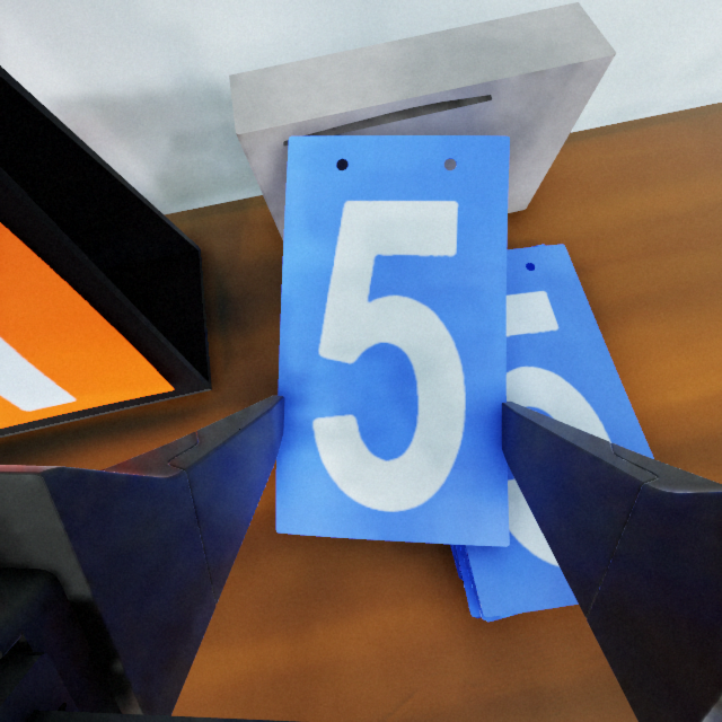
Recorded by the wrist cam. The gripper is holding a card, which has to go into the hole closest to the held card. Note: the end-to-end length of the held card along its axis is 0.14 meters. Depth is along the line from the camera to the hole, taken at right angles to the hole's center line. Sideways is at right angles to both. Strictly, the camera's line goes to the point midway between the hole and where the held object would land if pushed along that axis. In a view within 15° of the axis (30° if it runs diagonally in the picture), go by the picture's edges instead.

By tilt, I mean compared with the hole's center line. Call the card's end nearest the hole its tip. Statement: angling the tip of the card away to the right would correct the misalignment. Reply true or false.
false
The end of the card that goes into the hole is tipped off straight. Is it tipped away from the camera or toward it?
toward
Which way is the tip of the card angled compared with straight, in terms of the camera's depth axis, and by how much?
Toward the camera, 9°
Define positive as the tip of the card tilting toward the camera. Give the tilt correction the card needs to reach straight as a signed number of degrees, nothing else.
-9
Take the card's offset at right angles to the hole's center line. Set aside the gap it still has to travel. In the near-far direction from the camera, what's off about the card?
It's too near the camera.
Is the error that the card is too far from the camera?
No
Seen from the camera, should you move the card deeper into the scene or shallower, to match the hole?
Deeper
